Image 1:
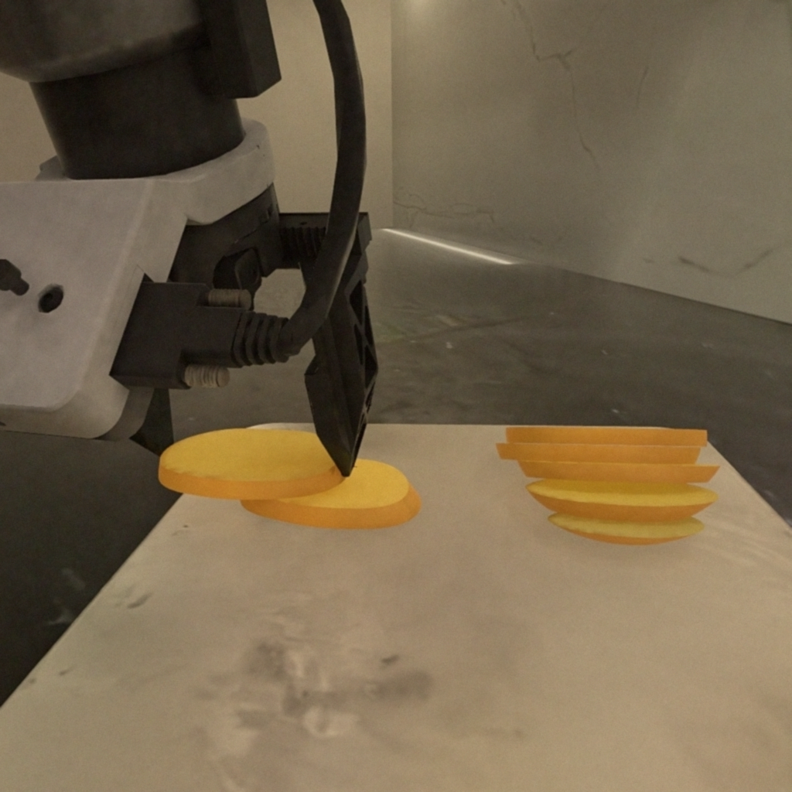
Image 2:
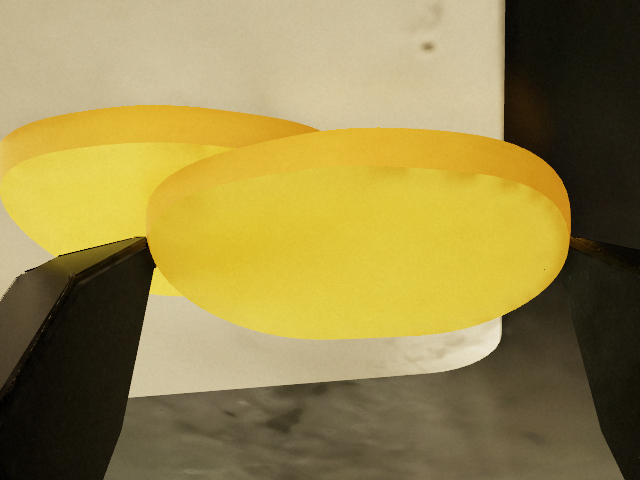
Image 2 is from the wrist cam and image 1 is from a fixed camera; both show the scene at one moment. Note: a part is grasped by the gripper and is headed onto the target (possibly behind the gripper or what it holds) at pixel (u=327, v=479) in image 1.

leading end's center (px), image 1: [255, 468]
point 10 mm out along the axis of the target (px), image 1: [326, 453]
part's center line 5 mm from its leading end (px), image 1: [254, 455]
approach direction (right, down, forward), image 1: [0.01, 0.96, 0.29]
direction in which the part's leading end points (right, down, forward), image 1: [0.03, 0.95, 0.31]
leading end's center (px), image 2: [356, 240]
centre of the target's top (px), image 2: [191, 231]
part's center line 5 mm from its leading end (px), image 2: [357, 263]
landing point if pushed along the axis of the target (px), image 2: [356, 235]
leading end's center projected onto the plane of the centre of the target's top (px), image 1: [255, 470]
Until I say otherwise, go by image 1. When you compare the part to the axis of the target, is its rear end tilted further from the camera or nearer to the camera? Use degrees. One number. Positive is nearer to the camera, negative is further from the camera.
1
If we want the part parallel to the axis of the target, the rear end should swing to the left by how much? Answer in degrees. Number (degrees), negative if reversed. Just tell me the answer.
-1
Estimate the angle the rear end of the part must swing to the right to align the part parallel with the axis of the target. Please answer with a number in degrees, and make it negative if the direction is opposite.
1
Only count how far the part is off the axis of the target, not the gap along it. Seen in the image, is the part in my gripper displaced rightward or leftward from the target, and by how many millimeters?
Leftward, 25.8 mm
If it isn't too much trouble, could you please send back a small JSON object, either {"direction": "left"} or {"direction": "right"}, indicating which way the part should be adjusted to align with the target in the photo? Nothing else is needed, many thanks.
{"direction": "right"}
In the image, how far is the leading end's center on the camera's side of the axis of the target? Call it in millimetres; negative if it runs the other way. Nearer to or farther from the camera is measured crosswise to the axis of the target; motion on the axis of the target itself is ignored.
-13.5
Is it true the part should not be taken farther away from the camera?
Yes
